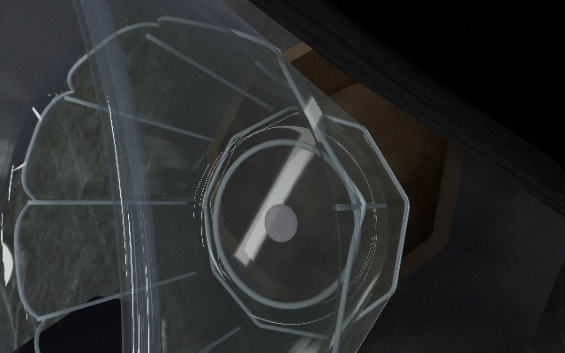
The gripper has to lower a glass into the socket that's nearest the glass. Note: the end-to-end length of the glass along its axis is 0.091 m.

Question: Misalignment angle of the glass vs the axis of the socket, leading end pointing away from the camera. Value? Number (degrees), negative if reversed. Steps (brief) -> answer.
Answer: Leading end at x=294, y=221
50 mm back along its center line: x=159, y=238
If it were straight, that would be at x=165, y=217
The difference has a component of 3.0 px away from the camera
At about 4.37 px/mm, that's 3.0 / 4.37 = 0.7 mm
Its back end leans asin(0.7 / 50) = 1° that way, so its leading end points toward the camera
So: -1
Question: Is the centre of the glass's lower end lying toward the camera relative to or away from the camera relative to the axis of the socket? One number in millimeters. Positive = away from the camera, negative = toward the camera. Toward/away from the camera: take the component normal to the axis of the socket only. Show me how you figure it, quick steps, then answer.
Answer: Leading end at x=294, y=221, socket at x=316, y=167
Gap along the axis ≈ 6.2 mm
Pushed straight in, it lands at x=303, y=221
Its miss has a component of 3.6 px away from the camera
Scale that way ≈ 3.14 px/mm
Offset = 3.6 / 3.14 = 1.1 mm
So: 1.1
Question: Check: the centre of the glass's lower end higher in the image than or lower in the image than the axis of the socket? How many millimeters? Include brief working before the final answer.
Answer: Leading end at x=294, y=221, socket at x=316, y=167
Gap along the axis ≈ 6.2 mm
Pushed straight in, it lands at x=303, y=221
Its miss has a component of 55.6 px down in the image
Scale that way ≈ 3.44 px/mm
Offset = 55.6 / 3.44 = 16.2 mm
So: Lower, 16.2 mm
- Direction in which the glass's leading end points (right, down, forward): [0.49, 0.03, 0.87]
